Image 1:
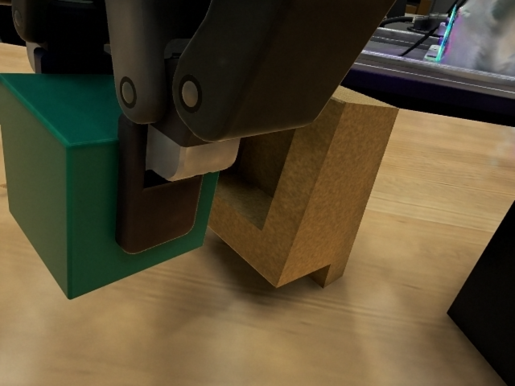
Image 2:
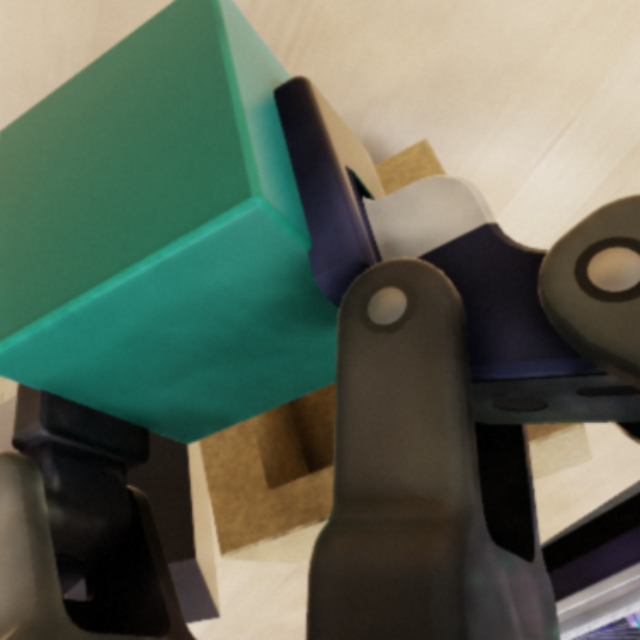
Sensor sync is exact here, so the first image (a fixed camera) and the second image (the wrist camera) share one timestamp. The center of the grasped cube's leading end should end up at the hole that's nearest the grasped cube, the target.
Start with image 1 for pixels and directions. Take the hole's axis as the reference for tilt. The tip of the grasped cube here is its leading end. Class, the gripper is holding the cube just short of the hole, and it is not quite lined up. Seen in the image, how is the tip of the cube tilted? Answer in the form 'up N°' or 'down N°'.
up 6°
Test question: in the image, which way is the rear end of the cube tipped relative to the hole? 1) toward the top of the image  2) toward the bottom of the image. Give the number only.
2
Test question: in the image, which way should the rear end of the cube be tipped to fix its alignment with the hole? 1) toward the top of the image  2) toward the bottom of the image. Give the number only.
1
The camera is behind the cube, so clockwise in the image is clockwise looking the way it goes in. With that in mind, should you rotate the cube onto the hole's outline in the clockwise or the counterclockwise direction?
Rotate it in the counterclockwise direction.
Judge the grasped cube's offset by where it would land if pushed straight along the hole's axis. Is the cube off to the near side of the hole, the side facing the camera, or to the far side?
far
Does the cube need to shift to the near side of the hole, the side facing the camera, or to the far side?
near
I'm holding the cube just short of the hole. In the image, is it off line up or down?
down
